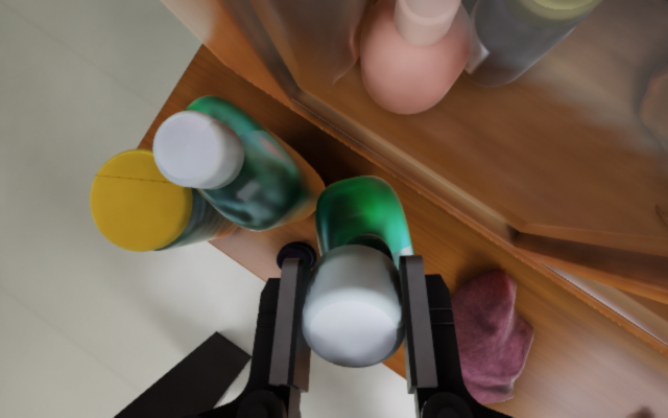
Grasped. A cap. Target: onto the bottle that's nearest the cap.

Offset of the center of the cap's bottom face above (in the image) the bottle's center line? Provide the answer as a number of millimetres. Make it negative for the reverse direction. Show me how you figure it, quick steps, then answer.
Leading end at (355, 282), bottle at (366, 267)
Gap along the axis ≈ 17.4 mm
Pushed straight on, it lands at (356, 273)
Its miss has a component of 6.1 px down in the image
Scale that way ≈ 2.57 px/mm
Offset = 6.1 / 2.57 = 2.4 mm
=> -2.4

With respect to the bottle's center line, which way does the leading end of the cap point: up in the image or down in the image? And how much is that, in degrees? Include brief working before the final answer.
Leading end at (355, 282)
20 mm back along its center line: (353, 325)
If it were straight, that would be at (353, 296)
The difference has a component of 30.2 px down in the image
At about 3.41 px/mm, that's 30.2 / 3.41 = 8.9 mm
Its rear end leans asin(8.9 / 20) = 26° that way, so its leading end points up in the image
=> 26° up

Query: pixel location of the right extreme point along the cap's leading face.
(400, 283)

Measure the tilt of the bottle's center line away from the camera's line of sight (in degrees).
9

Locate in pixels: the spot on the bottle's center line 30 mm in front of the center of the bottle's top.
(366, 283)
